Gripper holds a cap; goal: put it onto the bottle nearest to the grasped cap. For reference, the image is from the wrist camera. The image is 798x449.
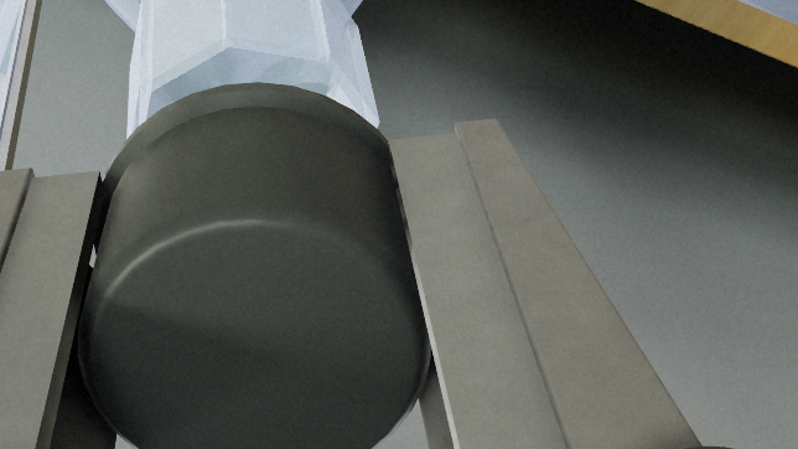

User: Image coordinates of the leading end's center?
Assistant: [258, 232]

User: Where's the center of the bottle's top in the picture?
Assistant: [252, 144]

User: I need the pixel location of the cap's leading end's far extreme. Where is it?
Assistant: [265, 362]

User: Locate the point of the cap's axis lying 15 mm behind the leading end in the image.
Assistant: [256, 304]

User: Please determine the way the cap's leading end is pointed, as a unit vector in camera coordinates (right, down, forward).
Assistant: [-0.02, -0.51, 0.86]

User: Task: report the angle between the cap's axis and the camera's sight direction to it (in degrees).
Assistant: 30°

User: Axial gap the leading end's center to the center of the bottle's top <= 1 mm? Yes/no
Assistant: No

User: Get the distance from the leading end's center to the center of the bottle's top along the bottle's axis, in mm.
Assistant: 11 mm

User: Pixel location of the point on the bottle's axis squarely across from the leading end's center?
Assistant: [257, 206]

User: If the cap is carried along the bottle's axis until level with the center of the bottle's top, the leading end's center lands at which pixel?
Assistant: [253, 171]

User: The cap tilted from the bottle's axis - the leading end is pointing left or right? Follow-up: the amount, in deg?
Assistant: Right, 3°

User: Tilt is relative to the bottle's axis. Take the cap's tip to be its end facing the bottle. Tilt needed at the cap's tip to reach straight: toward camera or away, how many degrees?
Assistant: Toward, 12°

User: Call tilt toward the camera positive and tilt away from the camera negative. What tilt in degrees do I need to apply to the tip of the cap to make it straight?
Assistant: +12°

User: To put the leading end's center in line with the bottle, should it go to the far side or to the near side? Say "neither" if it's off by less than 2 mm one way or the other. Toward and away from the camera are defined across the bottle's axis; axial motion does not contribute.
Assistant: Near side

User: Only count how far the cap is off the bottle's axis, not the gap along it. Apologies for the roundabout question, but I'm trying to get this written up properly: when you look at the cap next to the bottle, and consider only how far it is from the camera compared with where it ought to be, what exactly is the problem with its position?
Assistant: It's too far from the camera
